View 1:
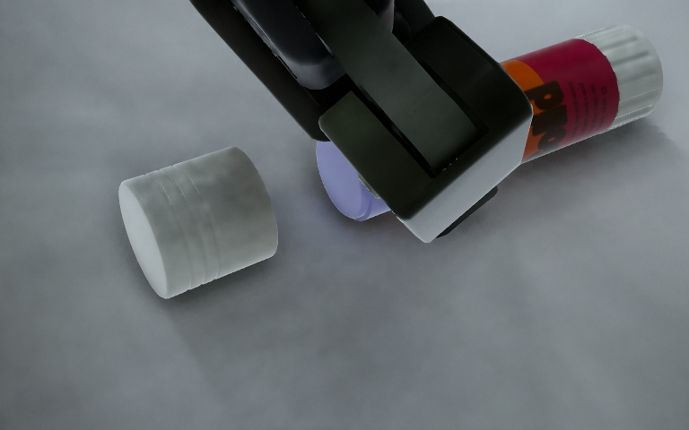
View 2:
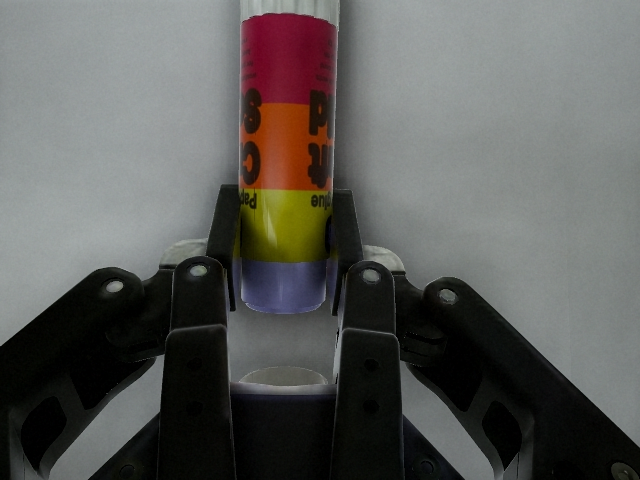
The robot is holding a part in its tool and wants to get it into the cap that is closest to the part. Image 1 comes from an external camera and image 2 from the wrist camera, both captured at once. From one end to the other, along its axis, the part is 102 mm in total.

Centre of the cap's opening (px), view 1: (250, 202)
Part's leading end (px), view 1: (338, 175)
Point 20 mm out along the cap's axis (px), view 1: (320, 176)
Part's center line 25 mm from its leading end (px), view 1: (417, 146)
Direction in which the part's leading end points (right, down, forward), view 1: [-0.86, 0.33, -0.40]
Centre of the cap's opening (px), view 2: (283, 382)
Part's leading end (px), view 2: (283, 304)
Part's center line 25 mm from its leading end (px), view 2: (285, 226)
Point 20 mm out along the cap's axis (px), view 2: (283, 322)
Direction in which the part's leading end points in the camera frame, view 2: [-0.03, 0.99, 0.12]
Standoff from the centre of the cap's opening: 26 mm
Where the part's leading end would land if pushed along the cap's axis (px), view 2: (282, 380)
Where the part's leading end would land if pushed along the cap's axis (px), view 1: (250, 207)
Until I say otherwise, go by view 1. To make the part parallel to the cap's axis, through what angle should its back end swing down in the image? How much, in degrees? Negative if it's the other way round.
-0.3
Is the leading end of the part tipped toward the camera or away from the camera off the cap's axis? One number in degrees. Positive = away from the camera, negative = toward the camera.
0.8
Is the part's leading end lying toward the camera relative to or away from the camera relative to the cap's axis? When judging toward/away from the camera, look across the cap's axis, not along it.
Away
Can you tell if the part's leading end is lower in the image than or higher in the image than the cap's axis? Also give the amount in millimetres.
Lower, 1 mm
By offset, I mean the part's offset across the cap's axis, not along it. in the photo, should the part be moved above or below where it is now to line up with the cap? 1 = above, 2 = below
1
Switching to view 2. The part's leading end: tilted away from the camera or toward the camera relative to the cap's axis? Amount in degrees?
Away, 0.4°
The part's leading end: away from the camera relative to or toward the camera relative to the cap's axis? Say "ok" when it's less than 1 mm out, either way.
Away
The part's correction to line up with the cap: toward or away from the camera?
Toward
